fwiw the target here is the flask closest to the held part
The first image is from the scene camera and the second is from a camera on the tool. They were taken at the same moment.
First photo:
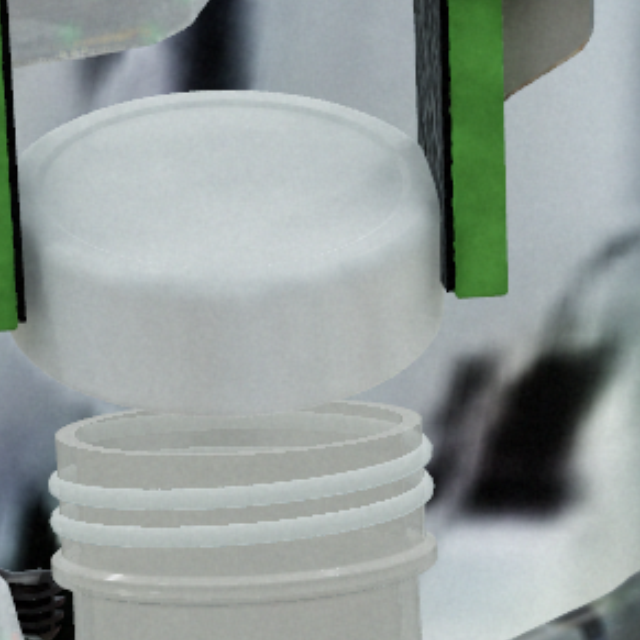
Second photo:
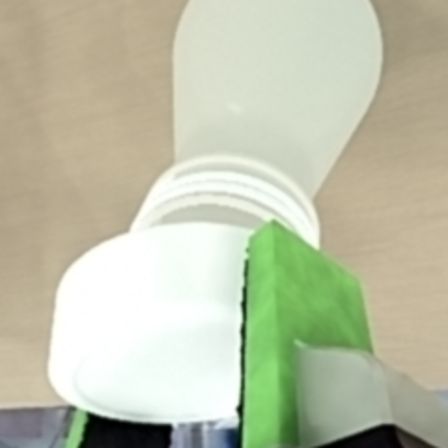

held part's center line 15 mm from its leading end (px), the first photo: [223, 206]
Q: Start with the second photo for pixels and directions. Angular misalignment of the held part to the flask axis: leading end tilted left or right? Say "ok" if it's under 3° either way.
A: left
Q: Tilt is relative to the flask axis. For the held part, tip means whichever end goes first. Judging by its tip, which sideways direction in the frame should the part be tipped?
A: Right
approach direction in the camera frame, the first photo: [0.04, 0.99, 0.17]
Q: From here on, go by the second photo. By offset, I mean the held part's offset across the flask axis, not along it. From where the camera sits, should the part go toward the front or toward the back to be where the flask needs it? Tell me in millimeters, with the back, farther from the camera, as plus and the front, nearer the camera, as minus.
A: +2.3 mm
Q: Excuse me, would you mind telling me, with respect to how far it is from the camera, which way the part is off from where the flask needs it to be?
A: Too near the camera
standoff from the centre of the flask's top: 13.4 mm
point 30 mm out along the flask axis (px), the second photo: [189, 374]
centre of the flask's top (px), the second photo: [216, 274]
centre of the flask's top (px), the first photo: [236, 426]
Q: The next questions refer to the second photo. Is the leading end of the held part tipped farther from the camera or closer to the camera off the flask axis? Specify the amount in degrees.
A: closer, 11°
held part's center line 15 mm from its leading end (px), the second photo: [191, 364]
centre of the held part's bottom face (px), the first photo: [225, 313]
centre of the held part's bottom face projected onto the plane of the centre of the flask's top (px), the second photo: [199, 262]
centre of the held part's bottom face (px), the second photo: [187, 300]
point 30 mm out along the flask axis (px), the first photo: [224, 184]
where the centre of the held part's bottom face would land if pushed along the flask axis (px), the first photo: [230, 419]
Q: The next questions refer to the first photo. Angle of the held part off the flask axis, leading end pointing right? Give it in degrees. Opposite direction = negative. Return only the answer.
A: -1
